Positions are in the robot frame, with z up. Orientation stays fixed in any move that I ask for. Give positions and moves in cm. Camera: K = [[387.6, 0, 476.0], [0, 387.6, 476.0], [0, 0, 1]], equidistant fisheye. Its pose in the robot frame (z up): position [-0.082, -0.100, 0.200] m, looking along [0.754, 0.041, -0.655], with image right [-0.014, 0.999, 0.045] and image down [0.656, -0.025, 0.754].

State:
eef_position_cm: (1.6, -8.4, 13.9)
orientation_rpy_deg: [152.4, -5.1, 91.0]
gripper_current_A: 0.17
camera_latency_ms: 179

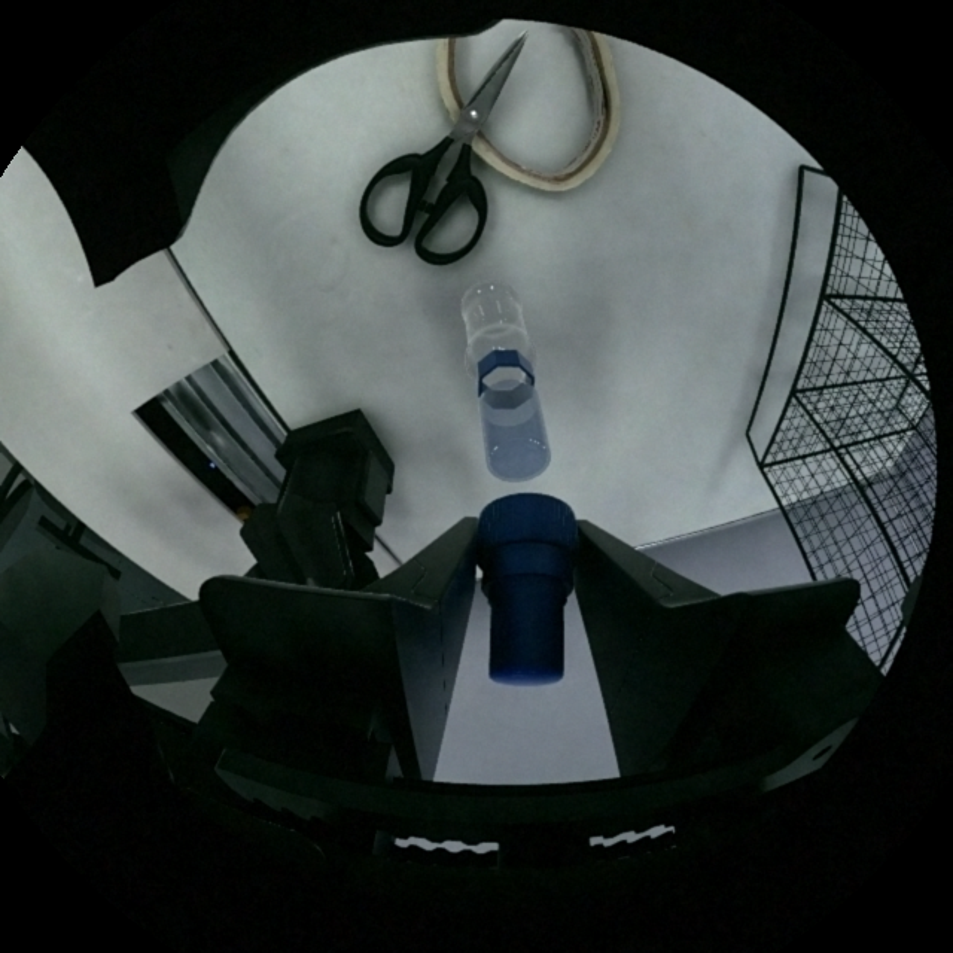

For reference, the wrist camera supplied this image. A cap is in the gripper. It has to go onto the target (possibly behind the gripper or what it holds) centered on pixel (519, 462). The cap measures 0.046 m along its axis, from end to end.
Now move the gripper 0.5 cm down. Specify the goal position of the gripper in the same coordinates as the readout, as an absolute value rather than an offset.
(1.6, -8.4, 13.4)

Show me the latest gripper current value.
0.17 A
